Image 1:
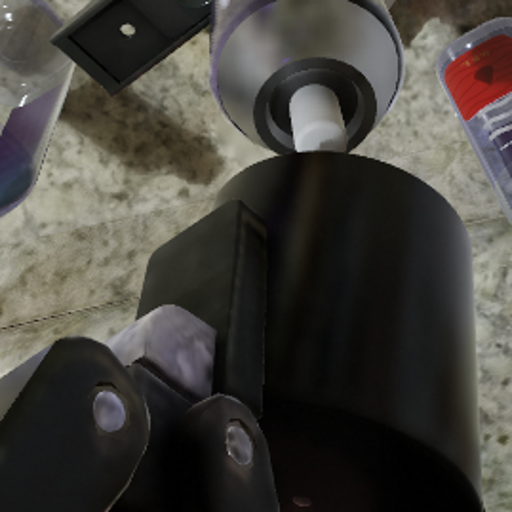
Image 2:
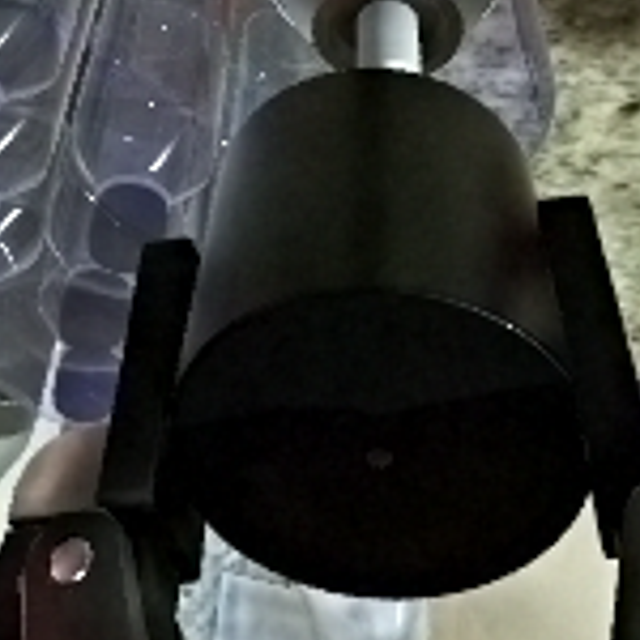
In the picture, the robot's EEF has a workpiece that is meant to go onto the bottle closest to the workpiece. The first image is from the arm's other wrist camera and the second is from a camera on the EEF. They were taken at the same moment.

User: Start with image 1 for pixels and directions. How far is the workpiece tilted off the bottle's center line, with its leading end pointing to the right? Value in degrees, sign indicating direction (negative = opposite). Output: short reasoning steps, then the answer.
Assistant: Leading end at x=336, y=247
30 mm back along its center line: x=316, y=394
If it were straight, that would be at x=360, y=378
The difference has a component of 46.8 px to the left
At about 6.17 px/mm, that's 46.8 / 6.17 = 7.6 mm
Its tail end leans asin(7.6 / 30) = 15° that way, so its leading end points to the right
So: 15
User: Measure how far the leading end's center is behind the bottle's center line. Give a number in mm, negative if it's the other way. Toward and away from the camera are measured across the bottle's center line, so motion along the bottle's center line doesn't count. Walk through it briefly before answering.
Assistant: Image 1: leading end at x=336, y=247, bottle at x=321, y=145
Image 2: leading end at x=373, y=204, bottle at x=390, y=85
Let g be the gap along the axis, d the offset away from image 1's camera, and s the offset to the right in image 1
s ≈ -1.1 mm
In image 1 it looks 19.7 mm out along the axis: 0.58 g + 0.81 d = 19.7
In image 2 it looks 18.9 mm out along the axis: 0.74 g - 0.26 d + 0.62 s = 18.9
Solving: g = 28.0 mm, d = 4.3 mm
So: 4.3
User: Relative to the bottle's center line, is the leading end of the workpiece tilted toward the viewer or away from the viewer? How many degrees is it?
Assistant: 6 degrees toward
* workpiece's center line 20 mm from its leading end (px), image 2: x=375, y=294
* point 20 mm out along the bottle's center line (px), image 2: x=394, y=174
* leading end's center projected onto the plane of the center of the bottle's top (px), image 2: x=370, y=76
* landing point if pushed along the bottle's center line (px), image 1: x=320, y=162
